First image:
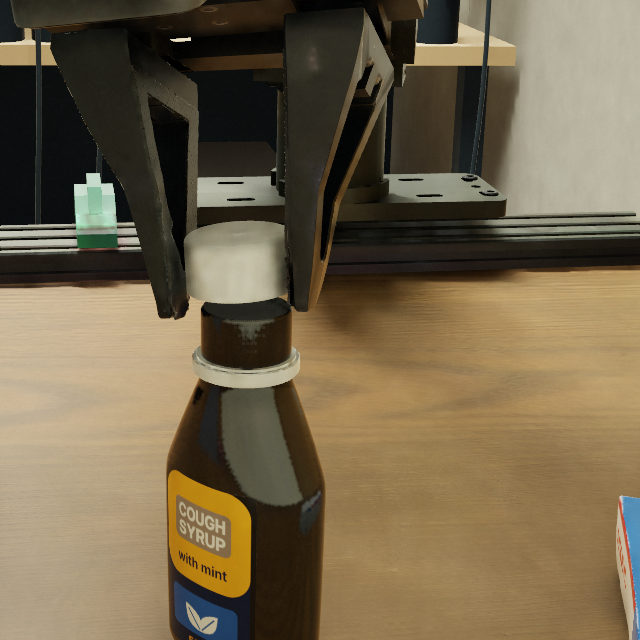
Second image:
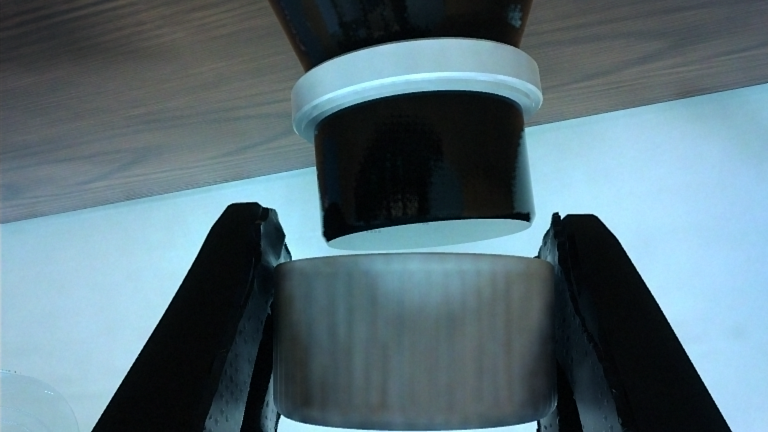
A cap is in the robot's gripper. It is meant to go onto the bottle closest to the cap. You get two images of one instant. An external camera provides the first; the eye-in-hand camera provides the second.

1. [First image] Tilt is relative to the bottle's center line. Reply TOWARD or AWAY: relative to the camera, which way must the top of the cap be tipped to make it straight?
TOWARD
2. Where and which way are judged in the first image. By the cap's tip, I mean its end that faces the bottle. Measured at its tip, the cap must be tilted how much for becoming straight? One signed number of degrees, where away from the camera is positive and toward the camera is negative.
+2°
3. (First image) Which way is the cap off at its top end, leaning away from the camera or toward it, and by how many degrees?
Away from the camera, 2°
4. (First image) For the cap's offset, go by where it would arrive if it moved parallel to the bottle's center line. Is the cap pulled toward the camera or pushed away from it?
pushed
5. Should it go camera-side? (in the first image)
Yes.
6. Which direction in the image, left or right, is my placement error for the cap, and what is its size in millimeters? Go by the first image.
Left, 1 mm
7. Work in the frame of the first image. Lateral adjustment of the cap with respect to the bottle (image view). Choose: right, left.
Right
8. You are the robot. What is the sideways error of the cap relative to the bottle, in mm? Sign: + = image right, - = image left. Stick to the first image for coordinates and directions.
-1 mm
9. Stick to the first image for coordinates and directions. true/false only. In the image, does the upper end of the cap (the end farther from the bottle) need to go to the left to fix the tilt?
false
